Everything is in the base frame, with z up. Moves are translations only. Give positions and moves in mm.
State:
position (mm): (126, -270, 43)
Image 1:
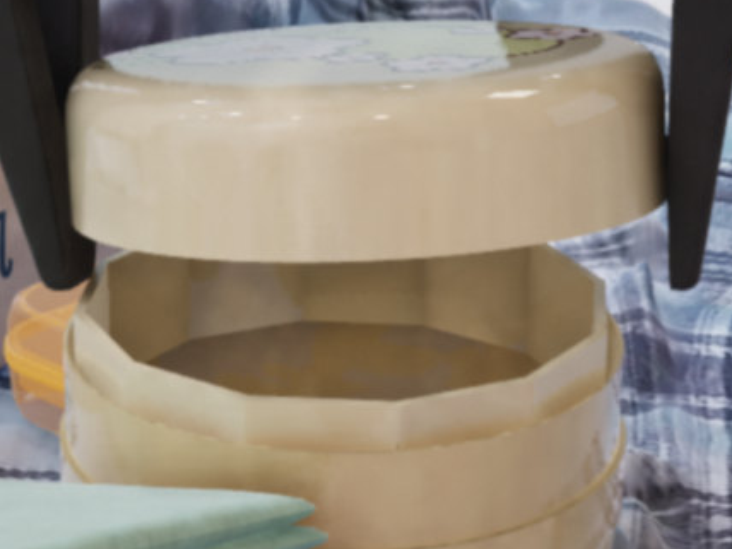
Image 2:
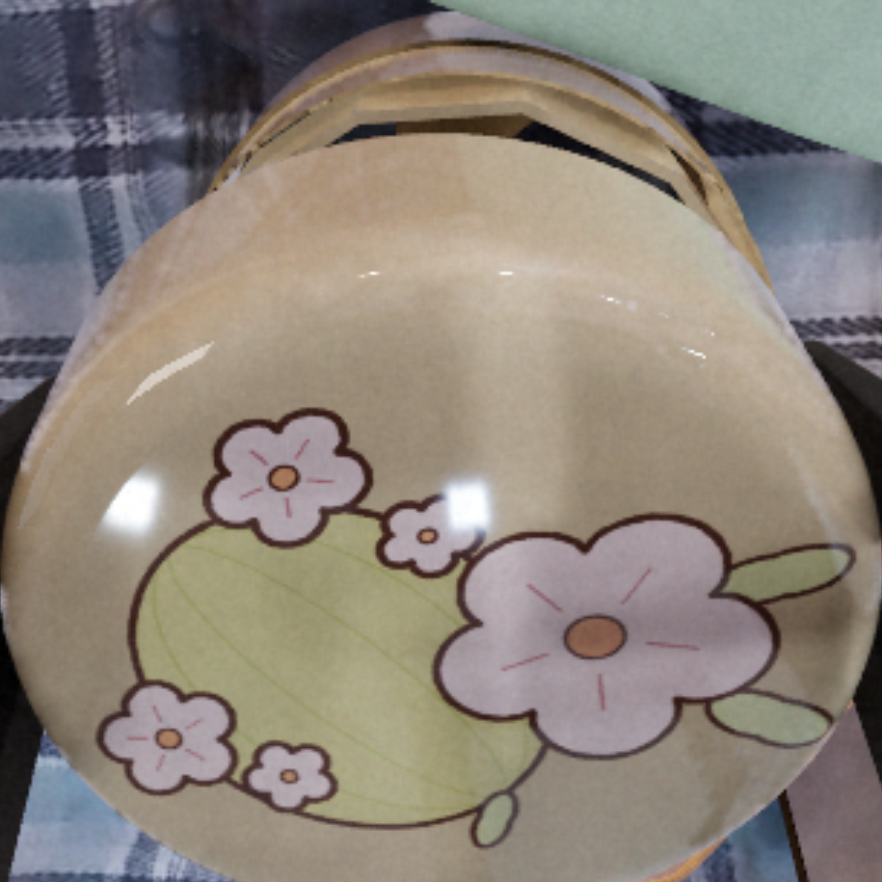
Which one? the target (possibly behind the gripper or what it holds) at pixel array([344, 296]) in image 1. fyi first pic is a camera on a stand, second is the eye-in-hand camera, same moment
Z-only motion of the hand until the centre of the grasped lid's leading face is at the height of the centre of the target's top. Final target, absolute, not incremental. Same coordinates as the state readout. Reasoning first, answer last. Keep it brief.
Now at (126, -270, 43)
Move by (0, 0, -13)
x: 126 + 0 = 126
y: -270 + 0 = -270
z: 43 - 13 = 30
Final answer: (126, -270, 30)
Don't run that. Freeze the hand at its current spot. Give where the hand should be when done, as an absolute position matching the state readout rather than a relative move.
(126, -270, 43)
